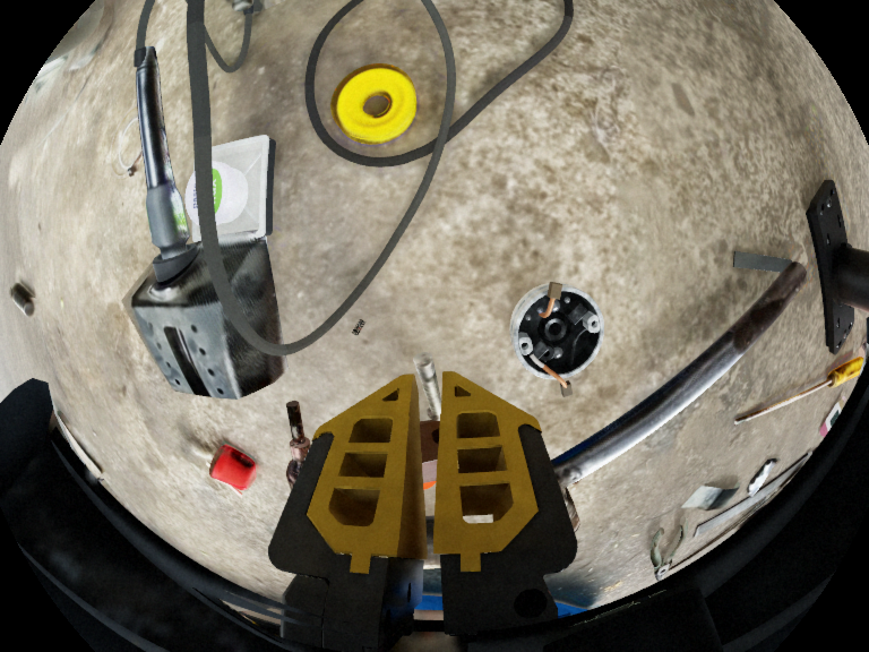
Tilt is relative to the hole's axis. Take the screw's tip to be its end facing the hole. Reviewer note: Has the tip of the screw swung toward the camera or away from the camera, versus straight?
The tip has swung 15.1° away from the camera.
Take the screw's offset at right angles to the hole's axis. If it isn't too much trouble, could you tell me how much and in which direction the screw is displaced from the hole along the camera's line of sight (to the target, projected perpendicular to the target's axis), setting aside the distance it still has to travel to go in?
2 mm toward the camera
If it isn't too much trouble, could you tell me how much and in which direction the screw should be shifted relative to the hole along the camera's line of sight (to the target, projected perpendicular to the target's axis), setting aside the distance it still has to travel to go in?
2 mm away from the camera
